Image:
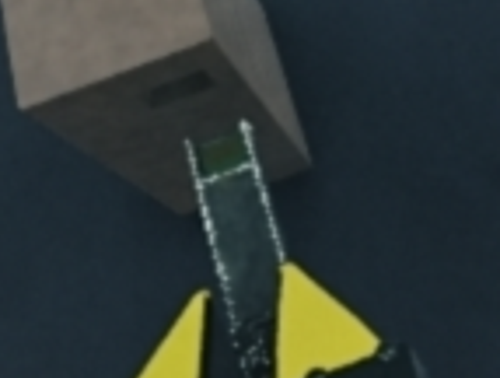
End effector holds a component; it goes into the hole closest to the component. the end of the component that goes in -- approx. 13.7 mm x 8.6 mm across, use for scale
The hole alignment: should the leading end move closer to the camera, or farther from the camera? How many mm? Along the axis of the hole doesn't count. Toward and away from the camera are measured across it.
farther, 0.5 mm
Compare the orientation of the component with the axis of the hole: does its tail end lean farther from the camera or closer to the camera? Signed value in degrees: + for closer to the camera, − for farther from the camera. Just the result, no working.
3
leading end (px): [219, 134]
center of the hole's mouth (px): [177, 89]
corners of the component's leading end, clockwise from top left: [183, 139], [244, 116], [253, 129], [195, 151]
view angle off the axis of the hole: 67 degrees
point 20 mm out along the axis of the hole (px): [199, 174]
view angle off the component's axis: 67 degrees
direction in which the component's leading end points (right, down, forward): [-0.29, -0.80, 0.53]
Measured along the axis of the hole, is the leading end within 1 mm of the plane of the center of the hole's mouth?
no
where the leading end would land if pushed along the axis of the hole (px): [205, 81]
